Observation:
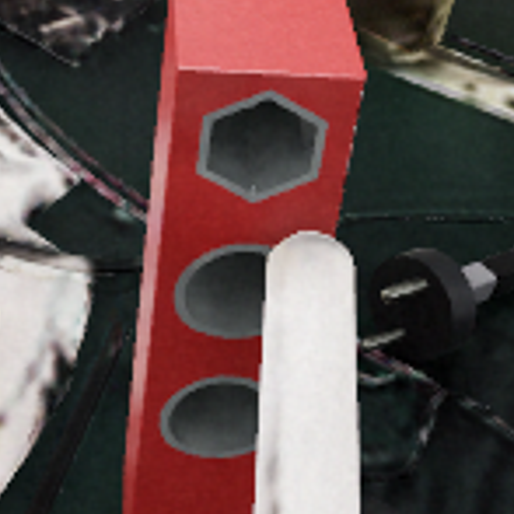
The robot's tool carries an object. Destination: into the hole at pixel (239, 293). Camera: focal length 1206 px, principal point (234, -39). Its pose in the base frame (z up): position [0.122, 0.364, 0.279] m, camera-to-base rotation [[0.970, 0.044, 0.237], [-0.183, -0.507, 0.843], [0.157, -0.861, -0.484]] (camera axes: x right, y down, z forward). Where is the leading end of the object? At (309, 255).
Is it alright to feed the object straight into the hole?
No. Tilt the object's tail end 7 degrees to the right, pivoting on its leading end. Shift the object 15 mm to the left and 8 mm away from the viewer. Then push it straight in.
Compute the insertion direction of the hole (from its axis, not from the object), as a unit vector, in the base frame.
[0.12, 0.99, 0.00]
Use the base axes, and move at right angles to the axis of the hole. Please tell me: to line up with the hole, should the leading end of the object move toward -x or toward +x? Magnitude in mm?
-x, 12 mm
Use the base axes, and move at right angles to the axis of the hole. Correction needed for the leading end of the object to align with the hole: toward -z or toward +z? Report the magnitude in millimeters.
-z, 12 mm
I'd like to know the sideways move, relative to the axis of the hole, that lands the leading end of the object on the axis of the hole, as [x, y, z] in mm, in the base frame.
[-12.0, 1.5, -12.1]
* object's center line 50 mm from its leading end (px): (309, 479)
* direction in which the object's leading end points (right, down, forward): [0.05, -0.52, 0.85]
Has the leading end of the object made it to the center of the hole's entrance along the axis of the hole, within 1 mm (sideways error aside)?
yes
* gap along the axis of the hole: 1 mm
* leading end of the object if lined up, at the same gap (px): (239, 295)
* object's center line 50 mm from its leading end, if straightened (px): (346, 475)
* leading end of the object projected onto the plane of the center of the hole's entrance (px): (309, 253)
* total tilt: 7 degrees
